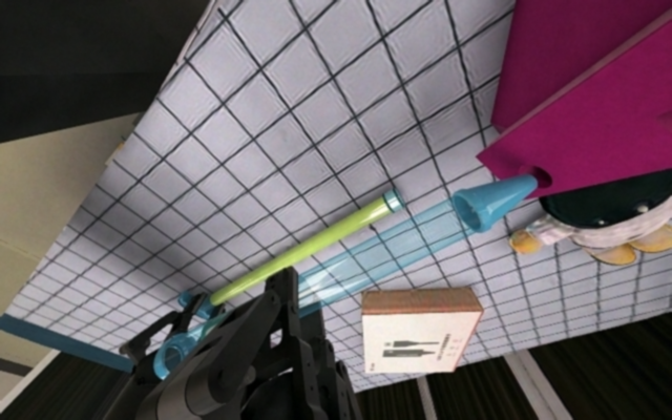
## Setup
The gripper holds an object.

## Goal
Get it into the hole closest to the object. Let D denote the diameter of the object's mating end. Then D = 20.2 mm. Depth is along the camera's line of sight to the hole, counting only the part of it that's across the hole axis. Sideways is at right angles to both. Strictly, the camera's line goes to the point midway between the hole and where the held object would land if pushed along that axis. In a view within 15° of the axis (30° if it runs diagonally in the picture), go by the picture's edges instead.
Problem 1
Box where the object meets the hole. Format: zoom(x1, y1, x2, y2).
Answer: zoom(450, 140, 590, 280)
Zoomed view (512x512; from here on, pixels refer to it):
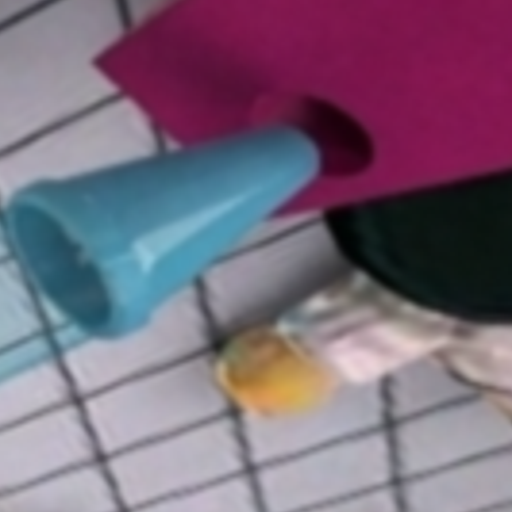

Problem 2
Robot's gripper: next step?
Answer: Swing the object's rear end 14° toward the bottom of the picture, pivoting on its leading end. Move the object 3.8 mm further from the camera. Then slide it straight in.

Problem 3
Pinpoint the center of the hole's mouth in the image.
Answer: (308, 135)

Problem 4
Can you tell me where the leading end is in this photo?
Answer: (294, 149)

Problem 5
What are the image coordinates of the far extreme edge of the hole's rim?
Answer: (280, 159)

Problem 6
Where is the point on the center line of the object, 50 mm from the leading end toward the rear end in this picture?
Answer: (39, 275)

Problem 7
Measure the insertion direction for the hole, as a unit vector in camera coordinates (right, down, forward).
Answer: [0.76, -0.65, -0.02]

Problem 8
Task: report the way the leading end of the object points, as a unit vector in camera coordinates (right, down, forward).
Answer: [0.88, -0.47, -0.11]

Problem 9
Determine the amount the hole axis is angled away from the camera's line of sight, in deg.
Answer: 55°

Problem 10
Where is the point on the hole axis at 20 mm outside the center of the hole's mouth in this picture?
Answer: (226, 204)

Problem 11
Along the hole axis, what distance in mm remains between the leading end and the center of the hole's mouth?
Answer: 6.3 mm

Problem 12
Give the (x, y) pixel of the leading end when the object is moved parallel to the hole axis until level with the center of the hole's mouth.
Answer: (321, 127)

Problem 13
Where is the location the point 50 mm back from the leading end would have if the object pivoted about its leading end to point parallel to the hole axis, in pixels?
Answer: (86, 325)
